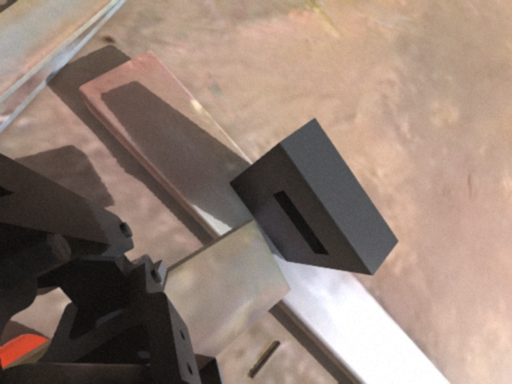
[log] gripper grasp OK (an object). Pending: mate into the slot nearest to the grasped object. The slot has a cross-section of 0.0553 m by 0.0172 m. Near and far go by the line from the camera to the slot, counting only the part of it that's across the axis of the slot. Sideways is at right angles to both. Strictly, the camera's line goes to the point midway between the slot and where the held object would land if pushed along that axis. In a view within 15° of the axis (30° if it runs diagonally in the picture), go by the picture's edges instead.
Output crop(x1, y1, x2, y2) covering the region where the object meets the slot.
crop(130, 120, 390, 380)
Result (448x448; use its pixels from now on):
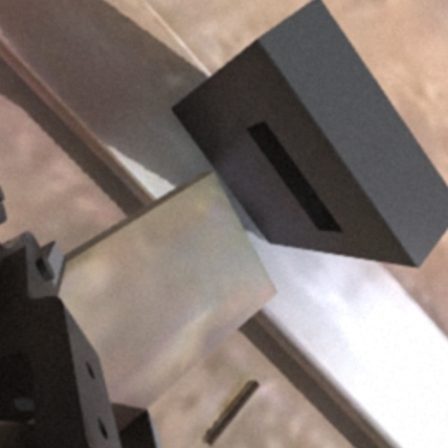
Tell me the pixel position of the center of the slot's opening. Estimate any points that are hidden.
(293, 178)
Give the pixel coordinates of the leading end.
(238, 231)
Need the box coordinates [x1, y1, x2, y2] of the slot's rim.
[245, 120, 343, 232]
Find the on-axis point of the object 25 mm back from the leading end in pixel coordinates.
(183, 273)
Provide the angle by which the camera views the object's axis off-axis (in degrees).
67
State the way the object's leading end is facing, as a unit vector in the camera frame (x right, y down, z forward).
[0.77, -0.43, 0.47]
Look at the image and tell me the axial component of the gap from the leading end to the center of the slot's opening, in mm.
34.7
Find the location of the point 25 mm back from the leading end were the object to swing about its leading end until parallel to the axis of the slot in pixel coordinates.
(187, 280)
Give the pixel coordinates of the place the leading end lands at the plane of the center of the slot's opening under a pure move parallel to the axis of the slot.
(299, 174)
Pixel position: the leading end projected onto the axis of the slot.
(234, 234)
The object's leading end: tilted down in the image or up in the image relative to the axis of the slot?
down
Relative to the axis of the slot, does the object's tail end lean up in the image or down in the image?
up
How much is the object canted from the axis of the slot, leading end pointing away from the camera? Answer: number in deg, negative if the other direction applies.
6
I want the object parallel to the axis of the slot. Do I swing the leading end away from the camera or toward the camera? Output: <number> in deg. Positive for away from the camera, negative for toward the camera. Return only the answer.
-6
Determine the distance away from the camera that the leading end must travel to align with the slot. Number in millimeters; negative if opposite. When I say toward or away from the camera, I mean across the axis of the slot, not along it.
6.6
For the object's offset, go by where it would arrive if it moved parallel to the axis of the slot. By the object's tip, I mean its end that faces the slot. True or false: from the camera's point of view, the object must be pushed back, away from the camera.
True
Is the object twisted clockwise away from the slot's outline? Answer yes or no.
Yes
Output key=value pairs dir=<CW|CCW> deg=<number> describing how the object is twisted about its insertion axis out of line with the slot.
dir=CW deg=3
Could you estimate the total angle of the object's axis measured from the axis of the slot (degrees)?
8
